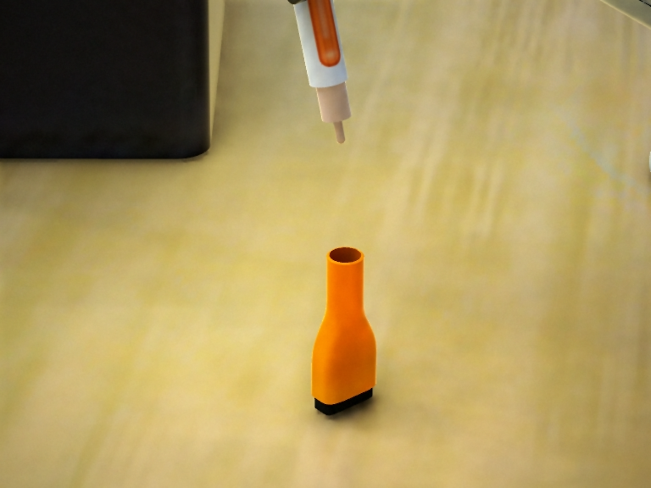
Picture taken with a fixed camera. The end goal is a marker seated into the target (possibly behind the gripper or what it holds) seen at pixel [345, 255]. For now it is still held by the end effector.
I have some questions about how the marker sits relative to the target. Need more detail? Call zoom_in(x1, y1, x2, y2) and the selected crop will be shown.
zoom_in(180, 0, 510, 330)
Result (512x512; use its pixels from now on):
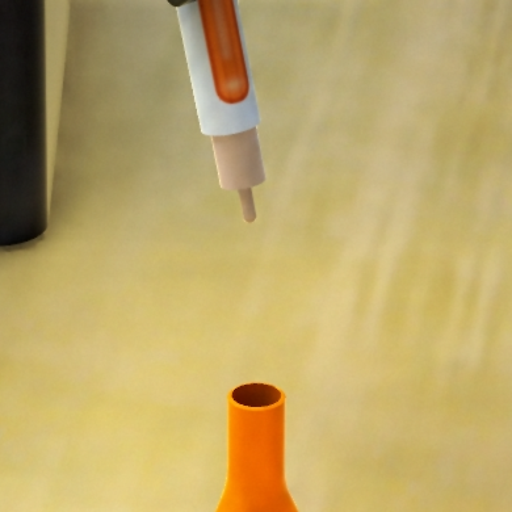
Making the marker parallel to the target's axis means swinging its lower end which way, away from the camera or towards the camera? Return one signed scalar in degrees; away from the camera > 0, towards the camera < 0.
8
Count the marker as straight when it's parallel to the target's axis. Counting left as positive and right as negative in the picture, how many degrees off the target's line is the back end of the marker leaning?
10°
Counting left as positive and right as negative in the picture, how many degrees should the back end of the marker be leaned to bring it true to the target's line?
-10°
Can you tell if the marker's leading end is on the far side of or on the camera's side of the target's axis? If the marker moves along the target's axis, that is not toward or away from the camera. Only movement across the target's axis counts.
Camera's side
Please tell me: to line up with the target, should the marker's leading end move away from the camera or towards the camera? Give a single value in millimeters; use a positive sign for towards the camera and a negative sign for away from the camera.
-3
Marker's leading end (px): (250, 222)
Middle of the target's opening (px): (256, 395)
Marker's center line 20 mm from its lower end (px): (230, 112)
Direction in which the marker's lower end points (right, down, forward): [0.18, 0.92, 0.34]
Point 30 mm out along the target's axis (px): (257, 243)
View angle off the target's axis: 62°
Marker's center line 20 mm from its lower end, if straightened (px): (251, 116)
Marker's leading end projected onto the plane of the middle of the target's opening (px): (249, 402)
